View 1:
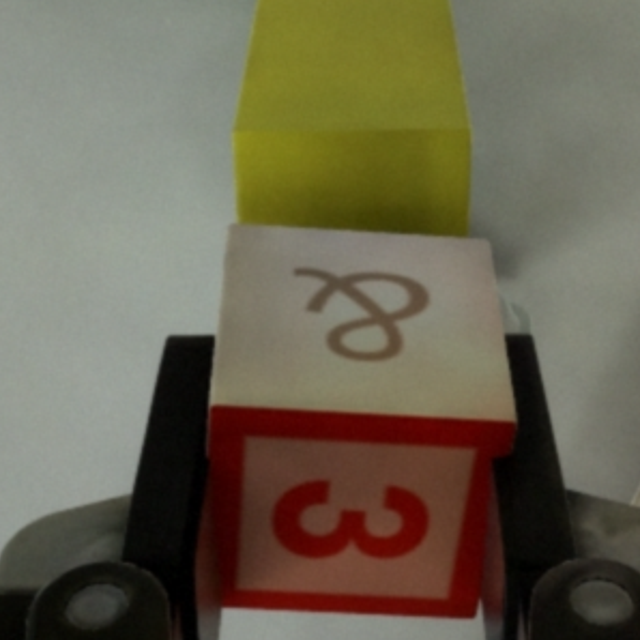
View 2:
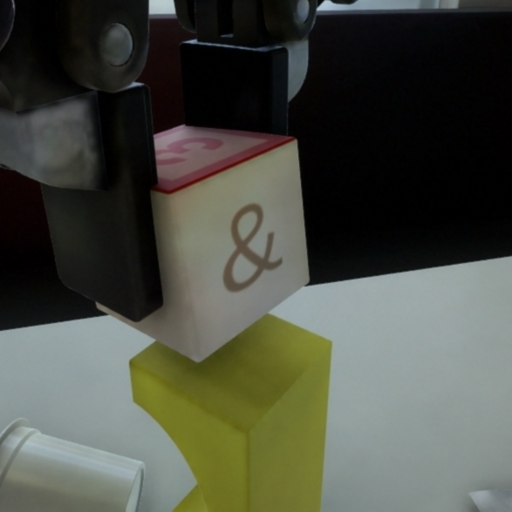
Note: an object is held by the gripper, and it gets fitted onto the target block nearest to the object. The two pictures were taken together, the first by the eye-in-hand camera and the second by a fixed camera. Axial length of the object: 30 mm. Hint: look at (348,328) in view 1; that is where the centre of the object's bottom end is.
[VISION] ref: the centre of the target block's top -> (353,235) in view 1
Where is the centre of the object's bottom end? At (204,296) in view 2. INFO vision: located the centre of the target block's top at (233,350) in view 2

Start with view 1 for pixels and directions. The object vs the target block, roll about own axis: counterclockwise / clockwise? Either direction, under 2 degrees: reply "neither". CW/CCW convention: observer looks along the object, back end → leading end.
Clockwise
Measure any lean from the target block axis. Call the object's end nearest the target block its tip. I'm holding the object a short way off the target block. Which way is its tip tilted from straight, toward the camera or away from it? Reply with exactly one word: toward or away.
toward
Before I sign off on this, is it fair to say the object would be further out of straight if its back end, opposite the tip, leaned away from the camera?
Yes
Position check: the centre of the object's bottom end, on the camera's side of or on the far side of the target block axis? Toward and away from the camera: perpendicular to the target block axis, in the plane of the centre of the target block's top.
Far side
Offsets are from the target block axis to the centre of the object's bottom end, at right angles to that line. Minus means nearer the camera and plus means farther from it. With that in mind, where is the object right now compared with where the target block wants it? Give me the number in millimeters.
+7.7 mm
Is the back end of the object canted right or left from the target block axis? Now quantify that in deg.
Right, 1.1 degrees
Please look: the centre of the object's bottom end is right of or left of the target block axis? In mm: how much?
Left, 0.5 mm
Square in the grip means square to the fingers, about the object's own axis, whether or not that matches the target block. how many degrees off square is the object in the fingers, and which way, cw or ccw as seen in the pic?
5.3° cw
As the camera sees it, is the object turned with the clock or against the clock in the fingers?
with
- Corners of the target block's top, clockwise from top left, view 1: (229,130), (473,127), (467,332), (241,334)
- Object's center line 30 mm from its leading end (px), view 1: (351,521)
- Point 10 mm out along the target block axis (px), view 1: (352,277)
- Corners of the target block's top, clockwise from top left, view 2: (126,361), (223,290), (334,340), (247,434)
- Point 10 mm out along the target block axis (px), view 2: (232,308)
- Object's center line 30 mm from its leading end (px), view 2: (180,151)
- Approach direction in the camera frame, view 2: [-0.01, 0.92, 0.39]
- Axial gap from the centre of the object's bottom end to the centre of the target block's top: 9.2 mm
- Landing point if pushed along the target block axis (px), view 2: (205,333)
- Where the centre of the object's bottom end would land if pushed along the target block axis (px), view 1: (348,288)
